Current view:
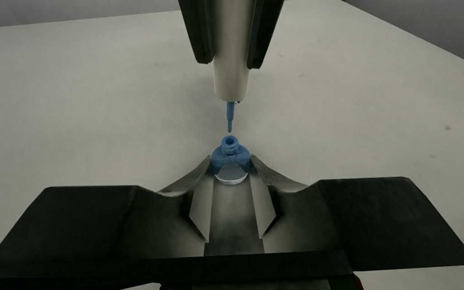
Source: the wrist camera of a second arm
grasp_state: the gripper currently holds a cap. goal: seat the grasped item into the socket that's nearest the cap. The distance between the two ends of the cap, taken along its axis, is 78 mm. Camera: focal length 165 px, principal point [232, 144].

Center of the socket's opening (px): [229, 141]
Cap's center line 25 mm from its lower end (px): [230, 104]

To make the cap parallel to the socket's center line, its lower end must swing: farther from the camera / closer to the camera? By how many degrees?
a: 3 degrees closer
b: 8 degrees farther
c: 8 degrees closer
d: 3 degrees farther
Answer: a

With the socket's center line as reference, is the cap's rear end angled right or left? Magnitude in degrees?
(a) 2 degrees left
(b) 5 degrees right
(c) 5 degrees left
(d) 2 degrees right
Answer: d

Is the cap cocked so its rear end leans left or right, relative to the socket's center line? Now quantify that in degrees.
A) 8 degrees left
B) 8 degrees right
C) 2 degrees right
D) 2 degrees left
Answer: C
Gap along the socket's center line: 6 mm
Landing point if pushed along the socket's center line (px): [229, 137]

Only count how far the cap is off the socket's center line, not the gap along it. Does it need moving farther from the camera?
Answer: No.

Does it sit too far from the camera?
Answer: Yes.
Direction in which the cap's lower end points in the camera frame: [-0.03, 0.54, 0.84]
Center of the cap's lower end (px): [229, 132]
